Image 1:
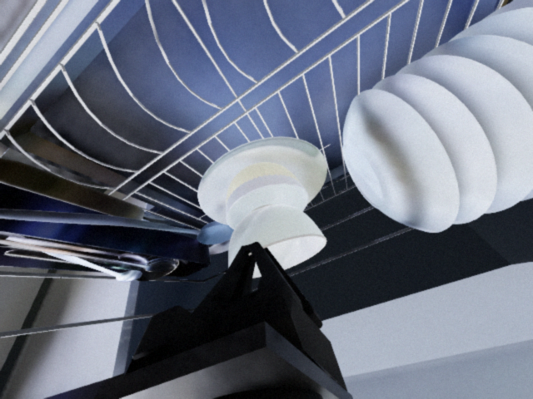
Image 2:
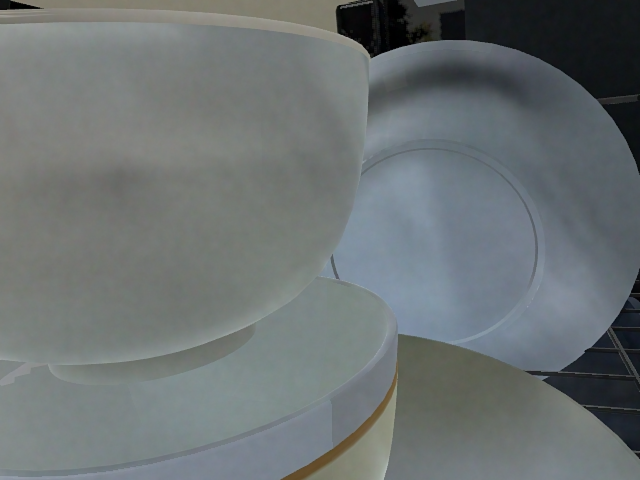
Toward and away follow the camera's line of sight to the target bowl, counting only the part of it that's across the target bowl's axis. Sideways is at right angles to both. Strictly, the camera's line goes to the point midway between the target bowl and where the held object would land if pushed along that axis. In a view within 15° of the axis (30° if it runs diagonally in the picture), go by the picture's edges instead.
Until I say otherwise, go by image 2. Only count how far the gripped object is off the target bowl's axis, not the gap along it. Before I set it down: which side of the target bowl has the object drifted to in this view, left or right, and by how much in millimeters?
Left, 5.5 millimeters

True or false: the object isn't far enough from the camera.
True

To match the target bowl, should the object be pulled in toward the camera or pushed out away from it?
Pushed out
